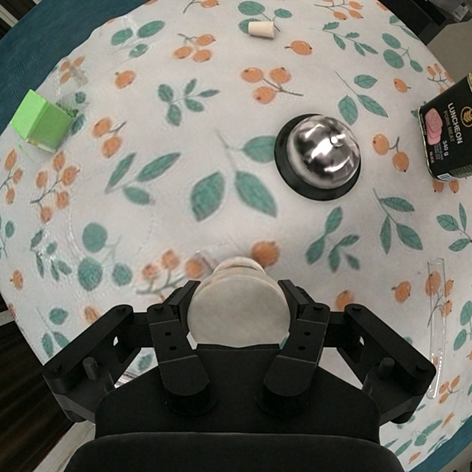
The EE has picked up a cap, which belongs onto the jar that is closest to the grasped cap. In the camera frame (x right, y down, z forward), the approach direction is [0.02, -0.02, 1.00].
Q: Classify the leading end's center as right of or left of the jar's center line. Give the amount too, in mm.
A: 0 mm

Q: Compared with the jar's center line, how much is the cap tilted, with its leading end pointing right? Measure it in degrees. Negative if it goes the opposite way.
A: 0

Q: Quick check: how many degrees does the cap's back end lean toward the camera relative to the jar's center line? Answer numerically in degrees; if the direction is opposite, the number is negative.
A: -11

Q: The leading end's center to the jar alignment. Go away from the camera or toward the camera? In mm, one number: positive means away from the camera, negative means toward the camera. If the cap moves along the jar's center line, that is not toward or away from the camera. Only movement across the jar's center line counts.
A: 0
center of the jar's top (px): (238, 299)
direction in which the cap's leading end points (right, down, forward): [0.02, -0.21, 0.98]
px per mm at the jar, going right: 1.5
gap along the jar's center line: 27 mm
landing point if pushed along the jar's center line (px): (239, 299)
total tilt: 11 degrees
